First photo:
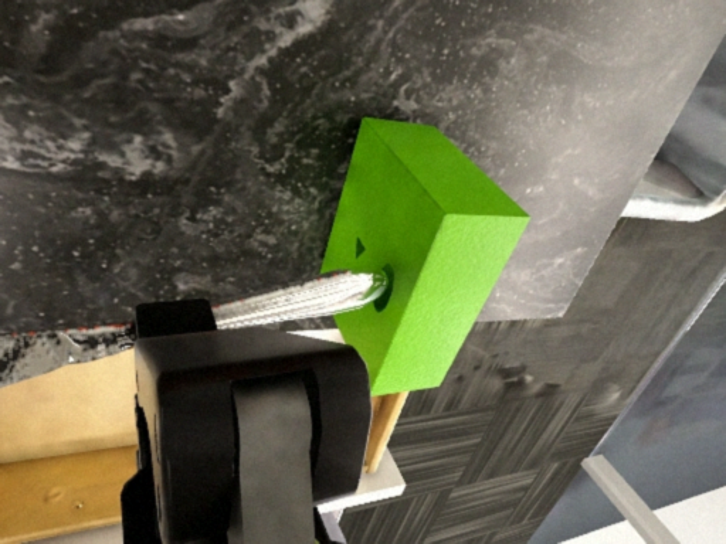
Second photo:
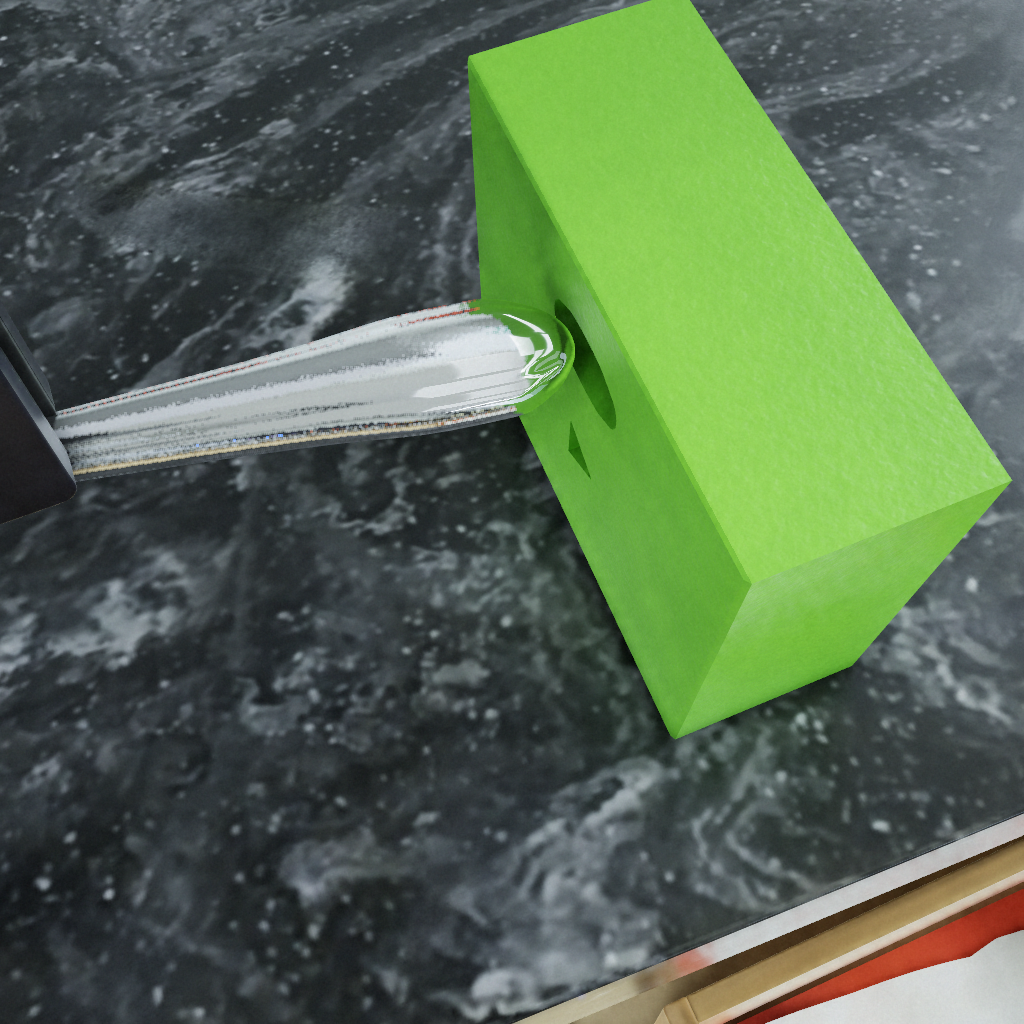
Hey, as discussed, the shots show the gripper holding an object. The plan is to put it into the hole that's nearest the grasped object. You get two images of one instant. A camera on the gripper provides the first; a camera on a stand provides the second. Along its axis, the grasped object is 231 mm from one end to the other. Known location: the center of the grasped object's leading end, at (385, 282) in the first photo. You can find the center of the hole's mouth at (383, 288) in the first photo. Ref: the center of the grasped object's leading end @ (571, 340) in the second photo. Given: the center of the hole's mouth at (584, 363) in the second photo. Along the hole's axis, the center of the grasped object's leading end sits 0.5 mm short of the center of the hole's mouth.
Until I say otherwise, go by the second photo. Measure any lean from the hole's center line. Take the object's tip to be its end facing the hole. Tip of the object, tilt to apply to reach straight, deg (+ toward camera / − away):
9°
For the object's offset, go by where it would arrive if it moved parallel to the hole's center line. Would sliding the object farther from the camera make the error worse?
Yes
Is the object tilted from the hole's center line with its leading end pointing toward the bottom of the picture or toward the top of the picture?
down
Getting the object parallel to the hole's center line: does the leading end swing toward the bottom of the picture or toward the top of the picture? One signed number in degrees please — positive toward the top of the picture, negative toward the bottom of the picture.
+6
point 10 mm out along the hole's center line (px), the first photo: (362, 289)
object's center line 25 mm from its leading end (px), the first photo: (335, 291)
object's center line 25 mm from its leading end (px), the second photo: (425, 374)
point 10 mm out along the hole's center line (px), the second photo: (526, 383)
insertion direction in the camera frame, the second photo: [0.93, -0.35, 0.15]
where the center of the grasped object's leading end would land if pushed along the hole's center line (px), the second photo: (574, 339)
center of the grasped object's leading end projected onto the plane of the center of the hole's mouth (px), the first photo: (386, 282)
